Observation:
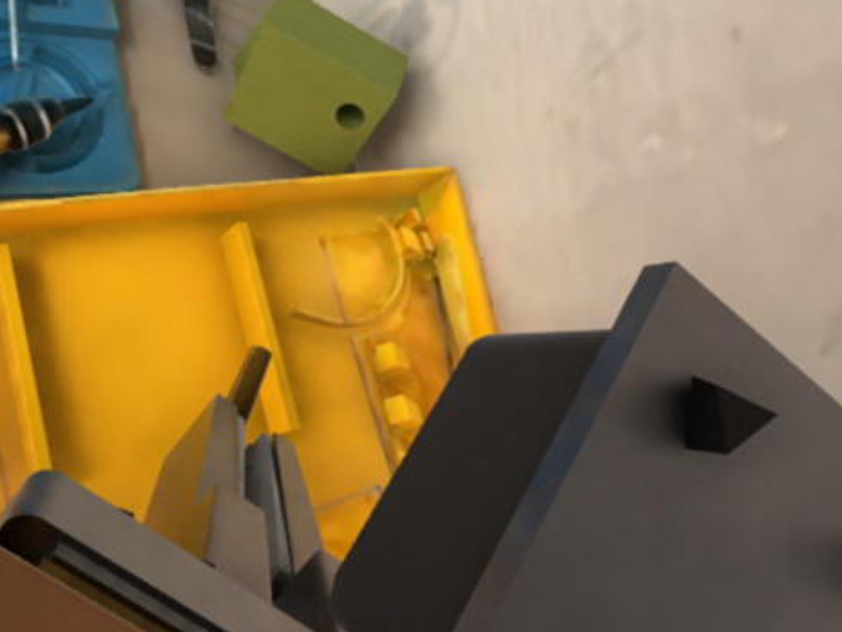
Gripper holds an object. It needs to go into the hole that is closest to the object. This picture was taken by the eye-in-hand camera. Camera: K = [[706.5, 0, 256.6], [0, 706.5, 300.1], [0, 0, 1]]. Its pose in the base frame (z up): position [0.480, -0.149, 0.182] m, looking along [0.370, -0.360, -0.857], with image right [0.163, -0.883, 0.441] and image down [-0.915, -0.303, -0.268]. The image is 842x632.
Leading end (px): (262, 350)
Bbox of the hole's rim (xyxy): [335, 103, 364, 129]
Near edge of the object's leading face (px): (263, 346)
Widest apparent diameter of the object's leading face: 23 px
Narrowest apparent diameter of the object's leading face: 9 px
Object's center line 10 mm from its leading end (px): (243, 394)
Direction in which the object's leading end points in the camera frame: [0.37, -0.83, 0.42]
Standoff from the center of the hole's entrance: 90.5 mm
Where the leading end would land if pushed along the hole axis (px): (355, 99)
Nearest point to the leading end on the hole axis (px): (258, 365)
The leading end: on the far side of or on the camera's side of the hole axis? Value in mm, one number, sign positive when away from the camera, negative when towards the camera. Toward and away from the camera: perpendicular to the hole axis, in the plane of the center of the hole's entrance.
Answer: -5.7
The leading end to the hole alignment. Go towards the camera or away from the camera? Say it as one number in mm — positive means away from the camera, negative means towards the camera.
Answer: 5.7
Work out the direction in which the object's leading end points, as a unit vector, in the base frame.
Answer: [0.97, -0.22, 0.02]
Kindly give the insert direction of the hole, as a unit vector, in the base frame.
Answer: [0.94, -0.26, -0.21]
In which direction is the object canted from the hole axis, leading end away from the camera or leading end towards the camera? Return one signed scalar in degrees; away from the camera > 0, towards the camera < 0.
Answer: -14
